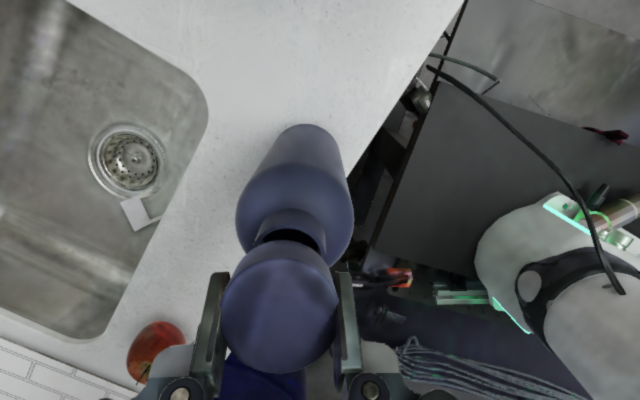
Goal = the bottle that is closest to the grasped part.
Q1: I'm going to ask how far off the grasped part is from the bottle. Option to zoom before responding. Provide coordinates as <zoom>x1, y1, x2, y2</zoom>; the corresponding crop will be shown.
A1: <zoom>210, 170, 420, 380</zoom>
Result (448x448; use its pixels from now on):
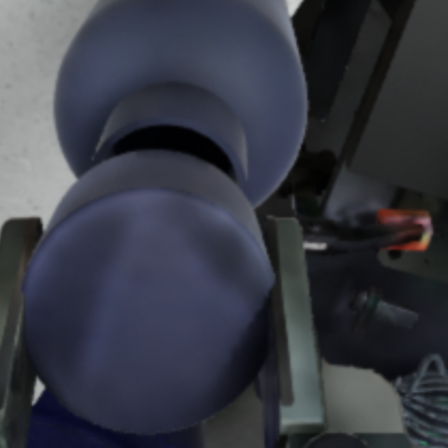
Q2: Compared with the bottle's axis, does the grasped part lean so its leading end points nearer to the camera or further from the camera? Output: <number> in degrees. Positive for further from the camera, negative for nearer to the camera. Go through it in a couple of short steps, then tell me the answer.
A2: If it were straight, the grasped part would be seen about 34° from end-on
It's seen about 21° from end-on
Its rear end leans 34 - 21 = 13° nearer to the camera, so its leading end points further from the camera
Answer: 13
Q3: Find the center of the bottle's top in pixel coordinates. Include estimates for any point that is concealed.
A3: (167, 189)
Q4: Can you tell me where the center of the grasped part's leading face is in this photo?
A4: (154, 252)
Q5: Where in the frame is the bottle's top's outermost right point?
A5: (246, 202)
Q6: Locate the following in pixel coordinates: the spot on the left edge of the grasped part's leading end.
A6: (46, 236)
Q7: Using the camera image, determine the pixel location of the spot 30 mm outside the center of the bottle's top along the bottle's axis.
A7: (153, 267)
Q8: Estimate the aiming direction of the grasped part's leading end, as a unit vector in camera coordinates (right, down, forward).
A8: [-0.07, -0.13, 0.99]
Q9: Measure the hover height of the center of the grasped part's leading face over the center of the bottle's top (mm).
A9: 24.9
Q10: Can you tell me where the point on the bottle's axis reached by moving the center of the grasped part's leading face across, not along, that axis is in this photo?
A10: (156, 251)
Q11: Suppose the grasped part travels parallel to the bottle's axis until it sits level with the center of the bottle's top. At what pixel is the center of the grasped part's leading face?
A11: (165, 190)
